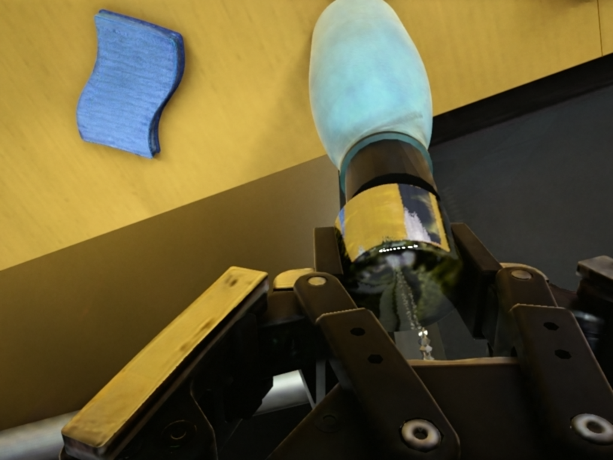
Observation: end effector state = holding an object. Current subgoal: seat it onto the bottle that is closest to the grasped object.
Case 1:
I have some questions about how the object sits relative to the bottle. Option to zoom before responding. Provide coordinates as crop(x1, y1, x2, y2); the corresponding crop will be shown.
crop(300, 150, 500, 350)
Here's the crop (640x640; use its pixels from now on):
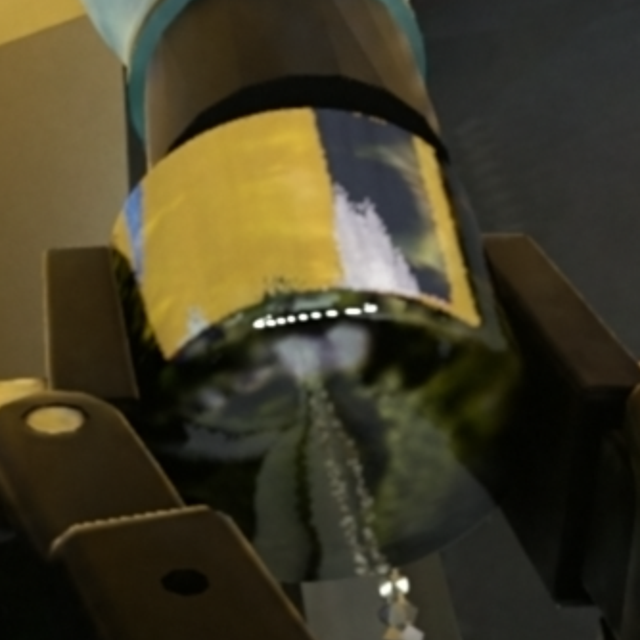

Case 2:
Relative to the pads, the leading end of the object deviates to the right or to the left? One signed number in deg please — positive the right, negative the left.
2

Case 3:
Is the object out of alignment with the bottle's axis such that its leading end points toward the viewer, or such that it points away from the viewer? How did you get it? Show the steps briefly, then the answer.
Leading end at (289, 254)
30 mm back along its center line: (327, 462)
If it were straight, that would be at (324, 436)
The difference has a component of 28.6 px away from the viewer
At about 8.19 px/mm, that's 28.6 / 8.19 = 3.5 mm
Its back end leans asin(3.5 / 30) = 7° that way, so its leading end points toward the viewer
=> toward

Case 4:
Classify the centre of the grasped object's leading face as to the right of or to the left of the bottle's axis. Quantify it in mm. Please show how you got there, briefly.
Leading end at (289, 254), bottle at (302, 208)
Gap along the axis ≈ 8.0 mm
Pushed straight on, it lands at (281, 214)
Its miss has a component of 21.6 px to the left
Scale that way ≈ 9.1 px/mm
Offset = 21.6 / 9.1 = 2.4 mm
=> 2.4 mm left

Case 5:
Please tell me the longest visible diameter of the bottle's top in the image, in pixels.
306

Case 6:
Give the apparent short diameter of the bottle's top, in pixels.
252

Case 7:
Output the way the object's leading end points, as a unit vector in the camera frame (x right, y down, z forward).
[0.01, -0.65, 0.76]

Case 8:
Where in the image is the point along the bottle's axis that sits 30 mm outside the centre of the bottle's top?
(338, 375)

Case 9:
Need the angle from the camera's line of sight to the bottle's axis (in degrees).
33
